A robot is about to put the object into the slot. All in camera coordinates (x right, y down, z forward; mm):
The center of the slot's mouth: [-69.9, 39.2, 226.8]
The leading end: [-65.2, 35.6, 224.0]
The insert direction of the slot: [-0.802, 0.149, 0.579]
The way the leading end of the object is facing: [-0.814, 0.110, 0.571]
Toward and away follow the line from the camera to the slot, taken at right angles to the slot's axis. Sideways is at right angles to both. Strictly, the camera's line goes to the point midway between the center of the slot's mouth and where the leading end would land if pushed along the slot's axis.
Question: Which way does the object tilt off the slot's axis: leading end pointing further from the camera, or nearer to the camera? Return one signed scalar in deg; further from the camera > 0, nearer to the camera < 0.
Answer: -1
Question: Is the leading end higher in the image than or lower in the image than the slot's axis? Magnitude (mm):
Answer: Higher, 3 mm
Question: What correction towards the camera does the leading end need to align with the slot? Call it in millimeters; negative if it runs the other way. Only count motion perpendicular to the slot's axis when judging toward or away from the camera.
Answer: 0
